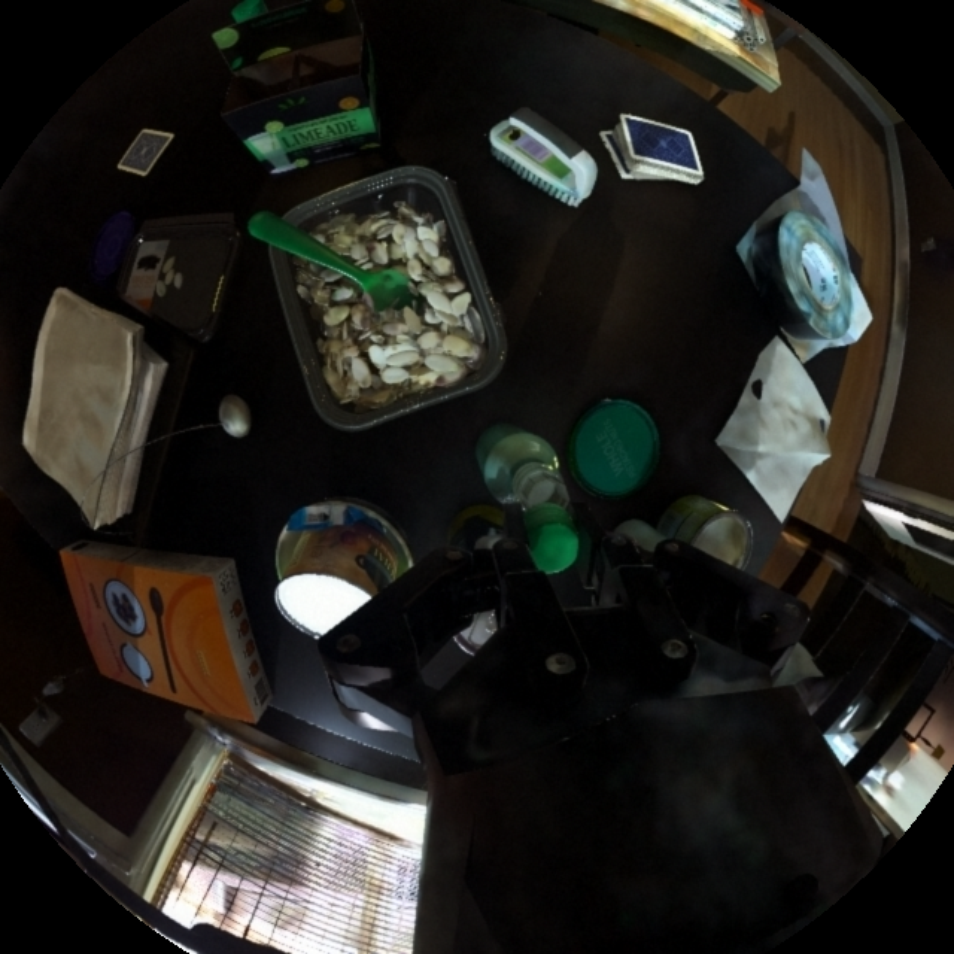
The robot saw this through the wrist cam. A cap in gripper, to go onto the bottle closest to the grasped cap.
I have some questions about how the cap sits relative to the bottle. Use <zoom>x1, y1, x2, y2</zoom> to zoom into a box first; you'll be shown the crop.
<zoom>480, 460, 630, 610</zoom>
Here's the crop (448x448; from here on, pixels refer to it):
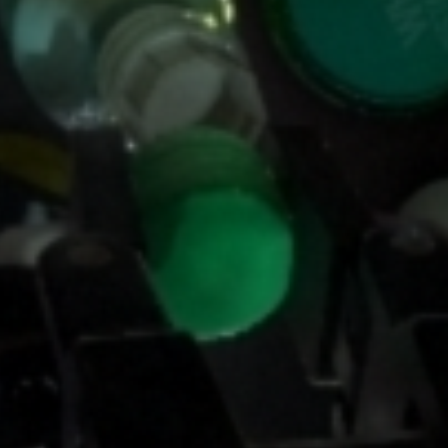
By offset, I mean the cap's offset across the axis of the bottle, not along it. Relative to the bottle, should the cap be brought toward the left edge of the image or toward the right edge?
It should be brought toward the right edge.
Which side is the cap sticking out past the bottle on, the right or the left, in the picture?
left
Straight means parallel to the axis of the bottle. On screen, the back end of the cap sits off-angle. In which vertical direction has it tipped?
Down
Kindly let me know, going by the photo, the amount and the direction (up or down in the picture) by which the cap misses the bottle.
Down, 11.6 mm
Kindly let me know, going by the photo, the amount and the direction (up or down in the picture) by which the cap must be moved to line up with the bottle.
Up, 11.6 mm
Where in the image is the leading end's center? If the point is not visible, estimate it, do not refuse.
(193,201)
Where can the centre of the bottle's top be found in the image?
(204,118)
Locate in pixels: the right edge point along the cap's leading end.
(271,201)
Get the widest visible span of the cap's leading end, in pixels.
161 px
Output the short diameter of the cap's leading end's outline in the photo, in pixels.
142 px
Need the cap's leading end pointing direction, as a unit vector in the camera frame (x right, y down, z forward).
[0.02, -0.32, 0.95]
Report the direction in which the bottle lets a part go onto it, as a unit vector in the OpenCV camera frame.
[-0.06, -0.21, 0.98]
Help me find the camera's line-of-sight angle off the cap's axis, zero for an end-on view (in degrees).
28°
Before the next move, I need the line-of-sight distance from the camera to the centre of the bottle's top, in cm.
17.6 cm
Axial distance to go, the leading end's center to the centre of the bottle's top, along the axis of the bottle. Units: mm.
4.7 mm
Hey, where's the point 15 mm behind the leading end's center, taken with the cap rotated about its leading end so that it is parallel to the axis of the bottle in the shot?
(217,237)
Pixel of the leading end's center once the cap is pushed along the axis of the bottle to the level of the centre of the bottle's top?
(186,191)
